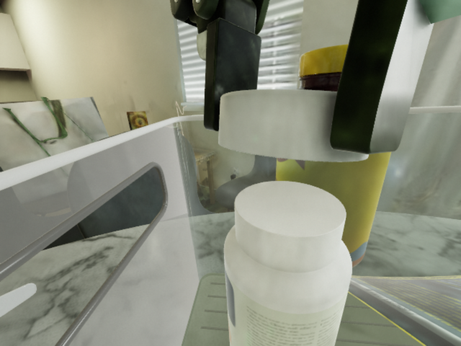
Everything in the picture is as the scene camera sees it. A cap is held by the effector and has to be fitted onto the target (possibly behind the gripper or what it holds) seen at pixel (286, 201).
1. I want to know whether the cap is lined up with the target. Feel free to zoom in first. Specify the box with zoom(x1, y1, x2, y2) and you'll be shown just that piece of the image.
zoom(160, 80, 380, 300)
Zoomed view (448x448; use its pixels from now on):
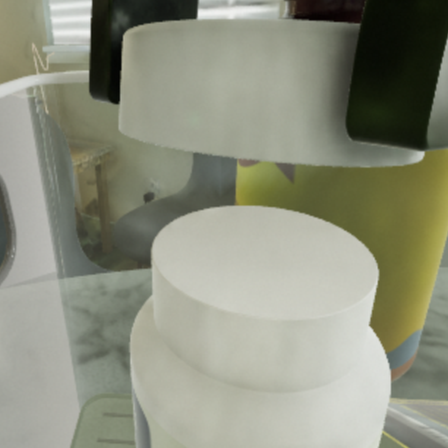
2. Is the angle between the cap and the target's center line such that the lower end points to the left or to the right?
left
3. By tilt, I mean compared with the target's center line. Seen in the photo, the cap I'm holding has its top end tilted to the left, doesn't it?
No
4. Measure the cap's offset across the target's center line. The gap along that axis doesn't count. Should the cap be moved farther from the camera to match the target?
Yes
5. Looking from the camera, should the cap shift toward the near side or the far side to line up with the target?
Far side
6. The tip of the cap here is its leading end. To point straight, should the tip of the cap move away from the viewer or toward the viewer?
away
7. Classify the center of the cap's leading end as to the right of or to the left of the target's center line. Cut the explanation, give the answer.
left
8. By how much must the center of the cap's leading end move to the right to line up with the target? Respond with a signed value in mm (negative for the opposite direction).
1.2
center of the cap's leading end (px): [257, 138]
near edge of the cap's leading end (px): [256, 162]
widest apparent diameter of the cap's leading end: 305 px
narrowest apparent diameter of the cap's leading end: 36 px
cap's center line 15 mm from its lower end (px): [270, 44]
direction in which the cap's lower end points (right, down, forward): [-0.06, 0.96, 0.26]
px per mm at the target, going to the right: 5.4
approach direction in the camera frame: [0.04, 0.93, 0.37]
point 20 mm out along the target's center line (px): [264, 147]
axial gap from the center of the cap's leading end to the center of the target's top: 22.2 mm
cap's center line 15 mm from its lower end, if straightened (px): [263, 44]
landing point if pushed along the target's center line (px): [250, 252]
